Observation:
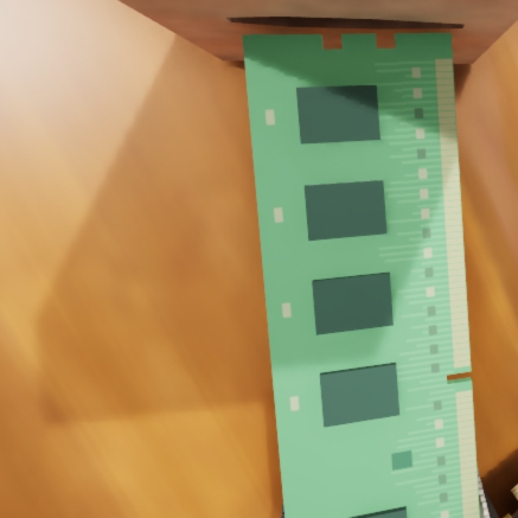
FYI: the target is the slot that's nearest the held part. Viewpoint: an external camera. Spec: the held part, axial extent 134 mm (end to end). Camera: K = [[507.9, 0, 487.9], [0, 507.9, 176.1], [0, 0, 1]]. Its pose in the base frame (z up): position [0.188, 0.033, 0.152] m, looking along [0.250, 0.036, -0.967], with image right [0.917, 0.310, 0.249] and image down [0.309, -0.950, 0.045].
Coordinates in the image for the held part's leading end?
(351, 33)
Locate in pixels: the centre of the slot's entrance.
(351, 23)
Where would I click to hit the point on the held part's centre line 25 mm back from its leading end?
(361, 199)
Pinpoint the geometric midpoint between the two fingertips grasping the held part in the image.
(383, 483)
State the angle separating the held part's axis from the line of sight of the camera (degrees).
77.7
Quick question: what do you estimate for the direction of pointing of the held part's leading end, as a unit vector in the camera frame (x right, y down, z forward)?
[-0.04, -1.00, -0.06]
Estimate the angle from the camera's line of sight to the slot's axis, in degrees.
76.3
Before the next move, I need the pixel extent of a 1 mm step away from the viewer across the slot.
1.7
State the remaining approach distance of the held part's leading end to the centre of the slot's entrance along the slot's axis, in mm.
1.0 mm
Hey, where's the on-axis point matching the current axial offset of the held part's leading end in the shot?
(351, 30)
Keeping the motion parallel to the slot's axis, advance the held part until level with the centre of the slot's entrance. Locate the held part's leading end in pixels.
(350, 26)
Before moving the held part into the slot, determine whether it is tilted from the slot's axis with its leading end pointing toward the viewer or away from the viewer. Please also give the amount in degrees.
0.4° toward
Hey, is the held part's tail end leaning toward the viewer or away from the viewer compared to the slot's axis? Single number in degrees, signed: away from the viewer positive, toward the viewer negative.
0.4
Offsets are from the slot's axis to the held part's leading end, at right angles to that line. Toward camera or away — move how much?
2.0 mm toward the camera.
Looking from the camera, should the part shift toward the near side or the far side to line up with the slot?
Near side
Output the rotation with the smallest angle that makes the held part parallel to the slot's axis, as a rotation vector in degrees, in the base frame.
[0, 0, -1]
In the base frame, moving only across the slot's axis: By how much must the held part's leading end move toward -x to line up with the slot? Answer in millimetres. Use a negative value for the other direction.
-0.1
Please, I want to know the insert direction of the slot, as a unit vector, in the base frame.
[-0.34, 0.94, 0.00]
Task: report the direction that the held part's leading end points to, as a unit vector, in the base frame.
[-0.36, 0.93, 0.01]
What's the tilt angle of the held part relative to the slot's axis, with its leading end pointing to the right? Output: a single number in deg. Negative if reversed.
-1.3
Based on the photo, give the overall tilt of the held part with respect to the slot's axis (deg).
1.4
